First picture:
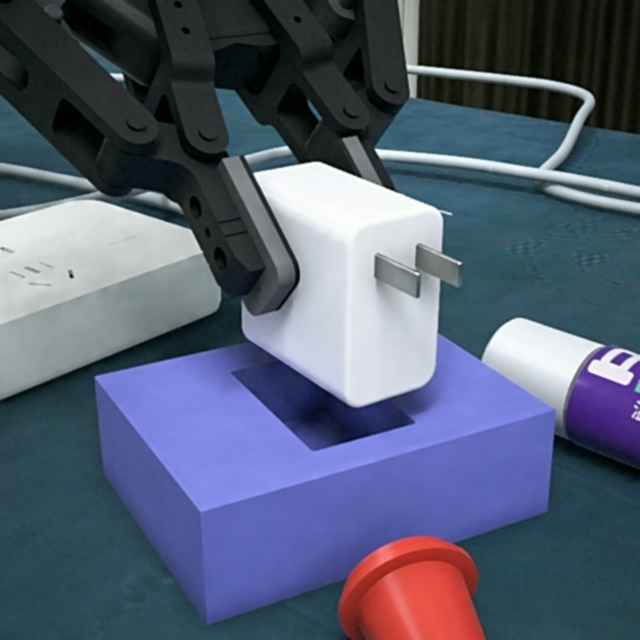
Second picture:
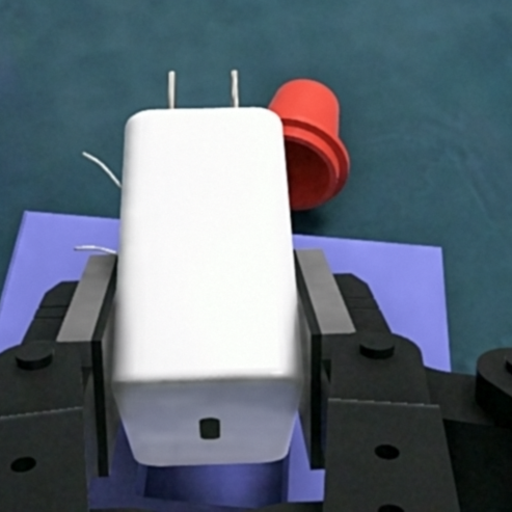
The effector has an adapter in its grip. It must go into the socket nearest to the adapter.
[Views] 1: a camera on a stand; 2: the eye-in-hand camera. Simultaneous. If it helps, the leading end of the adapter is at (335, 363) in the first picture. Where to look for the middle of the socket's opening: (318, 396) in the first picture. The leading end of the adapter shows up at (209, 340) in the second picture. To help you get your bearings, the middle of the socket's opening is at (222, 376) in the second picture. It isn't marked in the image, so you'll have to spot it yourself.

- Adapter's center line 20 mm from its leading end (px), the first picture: (336, 295)
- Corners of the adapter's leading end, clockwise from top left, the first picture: (246, 342), (321, 322), (431, 385), (351, 412)
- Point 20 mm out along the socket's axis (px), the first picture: (318, 330)
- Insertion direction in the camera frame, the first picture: [0.01, 0.92, 0.40]
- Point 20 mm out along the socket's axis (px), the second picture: (223, 342)
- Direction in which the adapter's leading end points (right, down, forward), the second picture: [-0.01, 0.60, 0.80]
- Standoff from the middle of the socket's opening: 11.0 mm
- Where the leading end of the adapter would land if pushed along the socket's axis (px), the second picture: (209, 359)
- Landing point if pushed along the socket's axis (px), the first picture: (335, 398)

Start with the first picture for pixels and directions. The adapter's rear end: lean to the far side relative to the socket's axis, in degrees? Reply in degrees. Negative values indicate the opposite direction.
0

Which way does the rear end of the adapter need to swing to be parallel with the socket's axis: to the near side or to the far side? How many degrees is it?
0°

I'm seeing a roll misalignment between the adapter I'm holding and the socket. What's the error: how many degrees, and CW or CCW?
7° CCW

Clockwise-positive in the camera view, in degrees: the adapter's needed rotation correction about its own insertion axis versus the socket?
7°

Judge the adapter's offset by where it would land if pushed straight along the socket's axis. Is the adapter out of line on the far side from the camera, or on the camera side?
On the camera side, 1.6 mm.

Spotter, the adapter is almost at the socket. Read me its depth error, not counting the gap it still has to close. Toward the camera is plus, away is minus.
+1.6 mm

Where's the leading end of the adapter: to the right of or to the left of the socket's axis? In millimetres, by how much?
4.6 mm right

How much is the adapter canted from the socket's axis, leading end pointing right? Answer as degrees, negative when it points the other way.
-1

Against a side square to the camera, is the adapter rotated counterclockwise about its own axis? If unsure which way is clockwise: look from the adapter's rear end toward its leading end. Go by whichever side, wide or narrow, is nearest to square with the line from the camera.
Yes

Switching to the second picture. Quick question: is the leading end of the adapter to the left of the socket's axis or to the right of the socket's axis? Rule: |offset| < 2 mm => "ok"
Left

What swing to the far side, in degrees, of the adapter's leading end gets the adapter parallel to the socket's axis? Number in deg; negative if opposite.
0
